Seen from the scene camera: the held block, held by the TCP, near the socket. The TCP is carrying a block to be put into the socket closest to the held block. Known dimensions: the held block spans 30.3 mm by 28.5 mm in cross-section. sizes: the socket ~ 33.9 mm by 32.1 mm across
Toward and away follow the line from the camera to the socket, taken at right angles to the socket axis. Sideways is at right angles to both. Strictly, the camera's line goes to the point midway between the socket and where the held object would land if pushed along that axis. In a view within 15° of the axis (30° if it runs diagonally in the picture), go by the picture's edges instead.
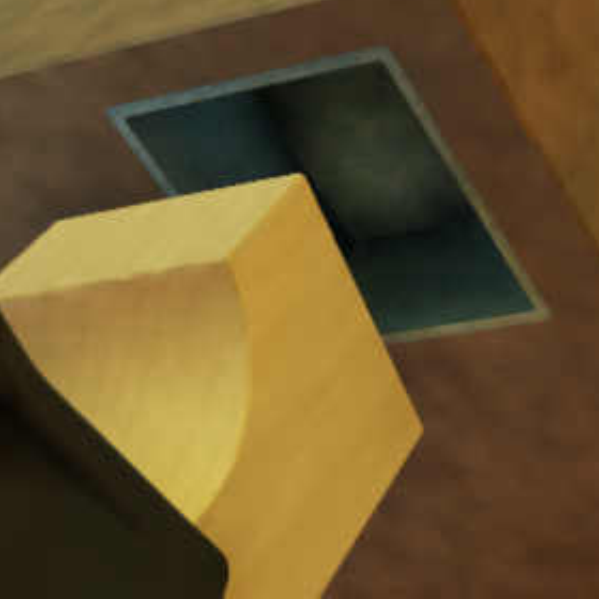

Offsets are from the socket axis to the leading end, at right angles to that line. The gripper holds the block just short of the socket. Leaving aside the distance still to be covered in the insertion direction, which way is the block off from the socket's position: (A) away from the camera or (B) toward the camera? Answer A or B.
A
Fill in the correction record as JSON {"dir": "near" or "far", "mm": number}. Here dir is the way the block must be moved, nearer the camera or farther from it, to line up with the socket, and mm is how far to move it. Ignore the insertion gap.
{"dir": "near", "mm": 3.8}
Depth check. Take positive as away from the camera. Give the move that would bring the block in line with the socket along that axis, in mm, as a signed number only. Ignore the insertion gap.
-3.8
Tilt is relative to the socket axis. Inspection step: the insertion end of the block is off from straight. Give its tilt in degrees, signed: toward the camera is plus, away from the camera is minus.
-9°
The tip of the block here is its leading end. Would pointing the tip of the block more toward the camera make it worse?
No
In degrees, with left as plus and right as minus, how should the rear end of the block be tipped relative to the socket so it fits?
-6°
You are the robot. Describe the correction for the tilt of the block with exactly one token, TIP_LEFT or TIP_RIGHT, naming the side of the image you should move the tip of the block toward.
TIP_LEFT
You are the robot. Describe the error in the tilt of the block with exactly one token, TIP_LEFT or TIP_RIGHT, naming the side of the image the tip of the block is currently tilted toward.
TIP_RIGHT
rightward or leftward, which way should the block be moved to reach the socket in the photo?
rightward
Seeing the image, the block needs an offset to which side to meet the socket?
The right
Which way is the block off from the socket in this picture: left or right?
left
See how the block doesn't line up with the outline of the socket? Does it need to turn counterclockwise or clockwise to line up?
counterclockwise
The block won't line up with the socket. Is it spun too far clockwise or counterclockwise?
It's spun 2° too far clockwise.
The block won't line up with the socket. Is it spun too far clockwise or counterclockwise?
It's spun 2° too far clockwise.
